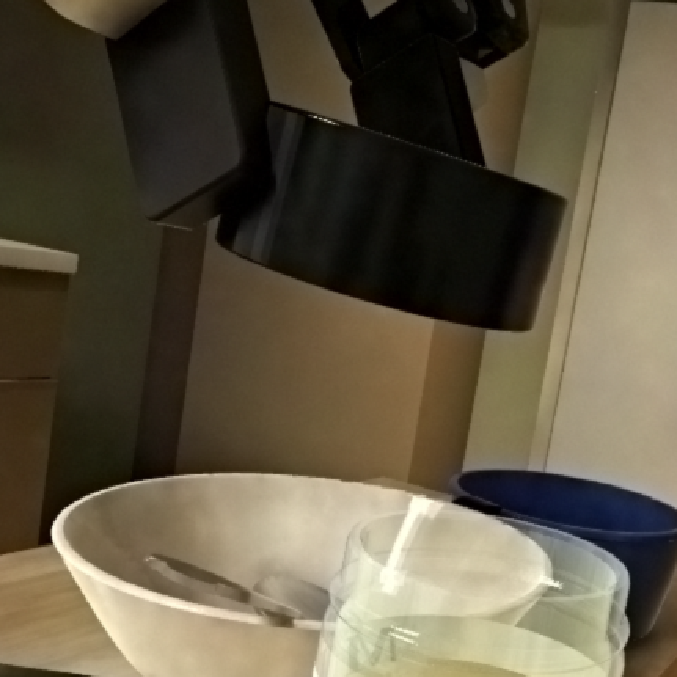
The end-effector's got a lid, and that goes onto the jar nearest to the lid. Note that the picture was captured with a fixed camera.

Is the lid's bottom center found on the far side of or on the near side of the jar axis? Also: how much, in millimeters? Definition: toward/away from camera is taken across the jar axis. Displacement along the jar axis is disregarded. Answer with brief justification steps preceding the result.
Bottom at (381, 283), jar at (492, 549)
Gap along the axis ≈ 37.0 mm
Pushed straight on, it lands at (345, 513)
Its miss has a component of 15.1 px to the far side
Scale that way ≈ 1.75 px/mm
Offset = 15.1 / 1.75 = 8.6 mm
Answer: Far side, 8.6 mm
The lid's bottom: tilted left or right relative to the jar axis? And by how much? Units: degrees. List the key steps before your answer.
Bottom at (381, 283)
20 mm back along its center line: (415, 156)
If it were straight, that would be at (402, 153)
The difference has a component of 14.0 px right
At about 6.76 px/mm, that's 14.0 / 6.76 = 2.1 mm
Its tail end leans asin(2.1 / 20) = 6° that way, so its bottom points left
Answer: Left, 6°
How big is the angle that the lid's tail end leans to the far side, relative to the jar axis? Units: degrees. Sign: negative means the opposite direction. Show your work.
If it were straight, the lid would be seen about 89° from end-on
It's seen about 83° from end-on
Its tail end leans 89 - 83 = 6° to the near side, so its bottom points to the far side
Answer: -6
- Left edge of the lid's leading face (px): (220, 236)
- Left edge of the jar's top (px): (347, 529)
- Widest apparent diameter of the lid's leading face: 331 px
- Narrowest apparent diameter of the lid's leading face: 37 px
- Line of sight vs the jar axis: 74°
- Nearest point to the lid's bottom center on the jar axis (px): (534, 313)
